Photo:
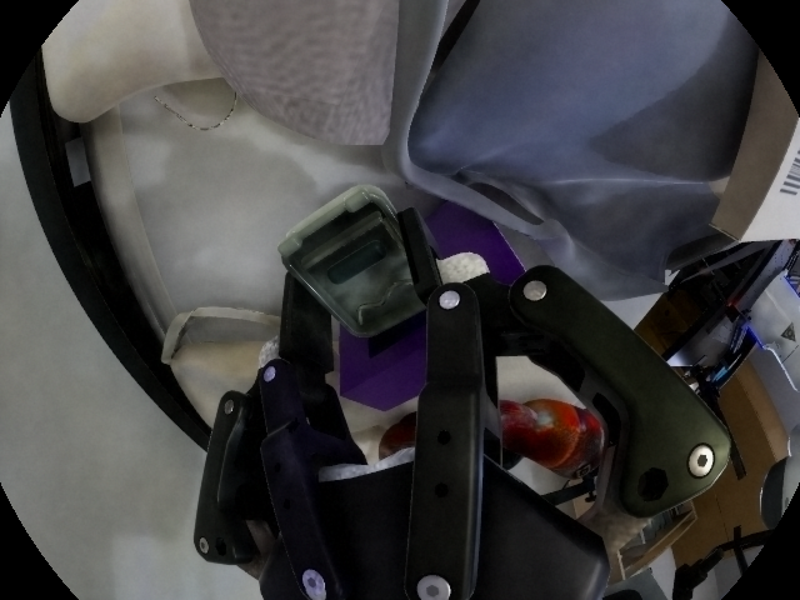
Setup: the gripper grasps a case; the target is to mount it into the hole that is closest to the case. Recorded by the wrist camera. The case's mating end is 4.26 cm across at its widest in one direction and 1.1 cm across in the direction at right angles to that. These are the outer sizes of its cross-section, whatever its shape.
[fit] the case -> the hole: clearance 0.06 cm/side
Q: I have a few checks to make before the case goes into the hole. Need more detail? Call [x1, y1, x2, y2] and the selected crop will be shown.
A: [200, 130, 500, 430]
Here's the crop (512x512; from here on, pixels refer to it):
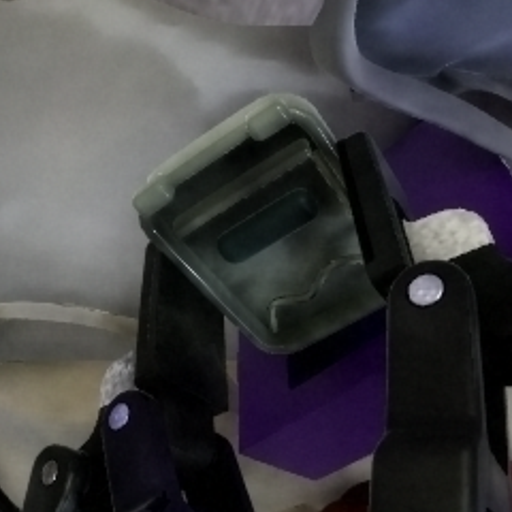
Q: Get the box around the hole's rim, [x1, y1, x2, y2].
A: [286, 269, 424, 391]
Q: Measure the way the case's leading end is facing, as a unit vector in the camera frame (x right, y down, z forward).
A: [0.48, 0.63, 0.61]
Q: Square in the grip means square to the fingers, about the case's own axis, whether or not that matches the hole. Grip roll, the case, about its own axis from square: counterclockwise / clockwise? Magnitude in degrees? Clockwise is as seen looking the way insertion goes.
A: 6° counterclockwise
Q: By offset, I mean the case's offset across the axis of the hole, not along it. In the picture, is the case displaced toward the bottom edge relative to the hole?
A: No
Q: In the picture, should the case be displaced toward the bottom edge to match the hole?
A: Yes
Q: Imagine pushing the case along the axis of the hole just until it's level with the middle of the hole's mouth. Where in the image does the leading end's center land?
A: (352, 319)
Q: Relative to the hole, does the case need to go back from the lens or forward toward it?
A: Forward toward the lens, 1.8 mm.
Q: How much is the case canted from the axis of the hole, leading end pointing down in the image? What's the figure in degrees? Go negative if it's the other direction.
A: 13
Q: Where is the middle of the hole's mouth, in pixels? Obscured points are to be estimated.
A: (348, 333)
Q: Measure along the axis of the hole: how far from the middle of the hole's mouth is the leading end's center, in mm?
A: 3.2 mm
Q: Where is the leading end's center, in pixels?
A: (344, 313)
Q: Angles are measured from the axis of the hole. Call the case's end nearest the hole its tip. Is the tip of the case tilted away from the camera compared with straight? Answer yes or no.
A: yes
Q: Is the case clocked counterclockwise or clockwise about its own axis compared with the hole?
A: Counterclockwise
